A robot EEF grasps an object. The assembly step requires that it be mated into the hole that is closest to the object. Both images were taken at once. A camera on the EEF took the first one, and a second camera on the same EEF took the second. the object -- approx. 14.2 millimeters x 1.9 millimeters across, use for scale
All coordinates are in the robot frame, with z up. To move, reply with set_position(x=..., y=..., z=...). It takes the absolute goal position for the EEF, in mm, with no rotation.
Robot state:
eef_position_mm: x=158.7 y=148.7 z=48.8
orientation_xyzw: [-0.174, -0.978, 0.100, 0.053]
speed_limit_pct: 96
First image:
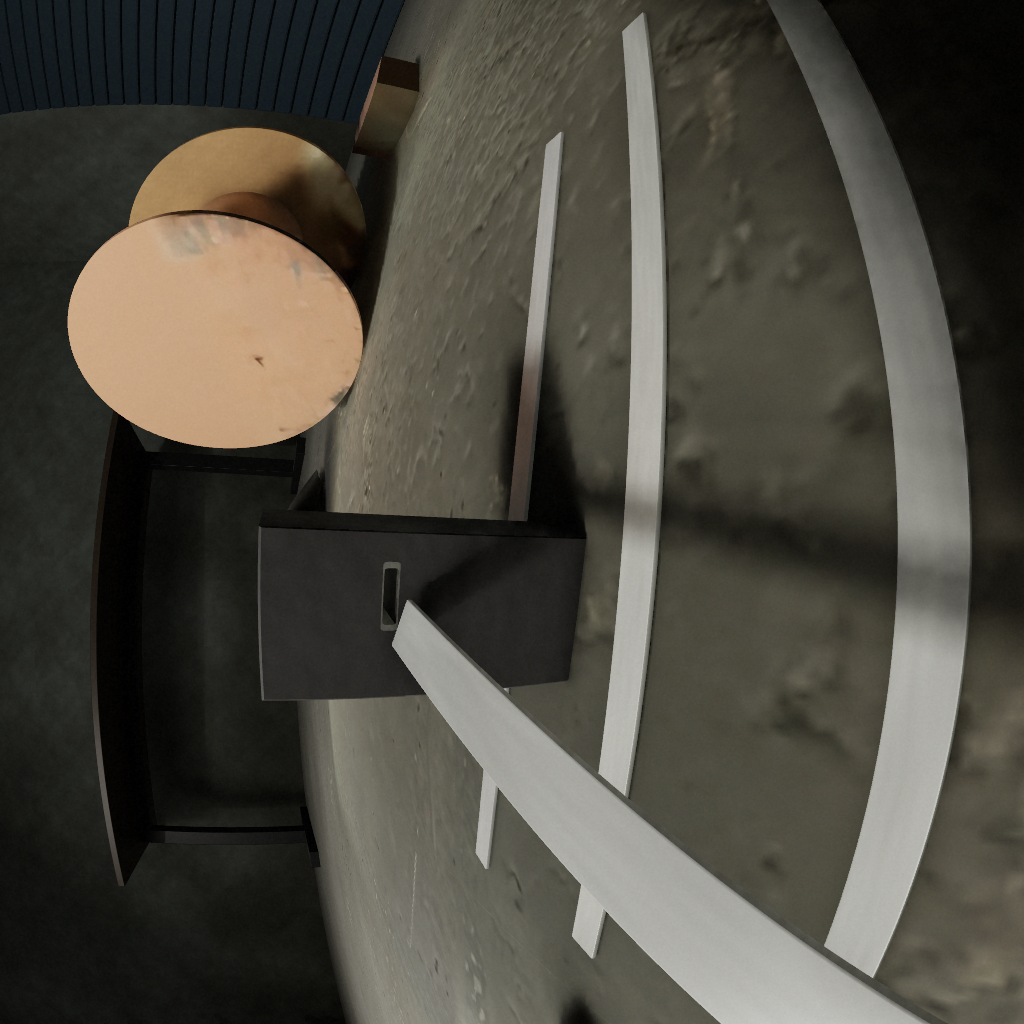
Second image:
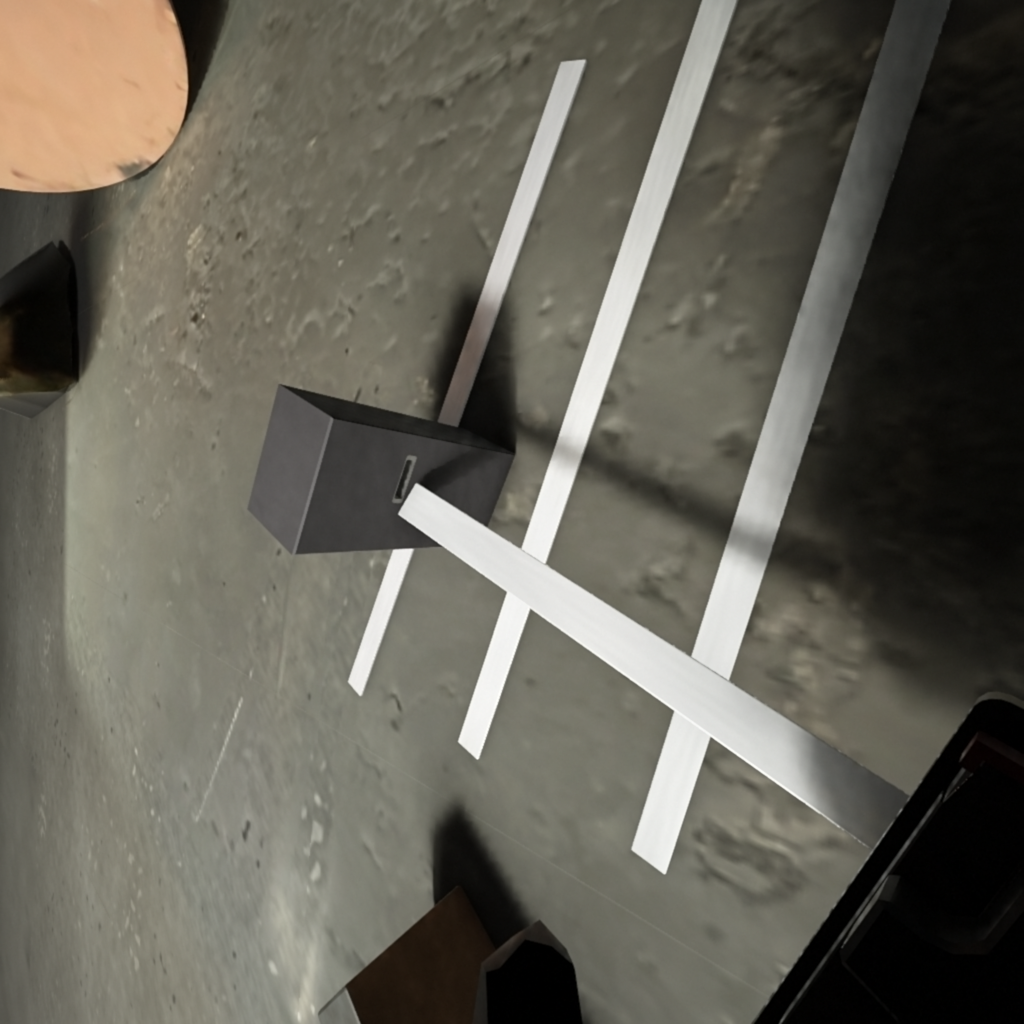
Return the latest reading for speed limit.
96%
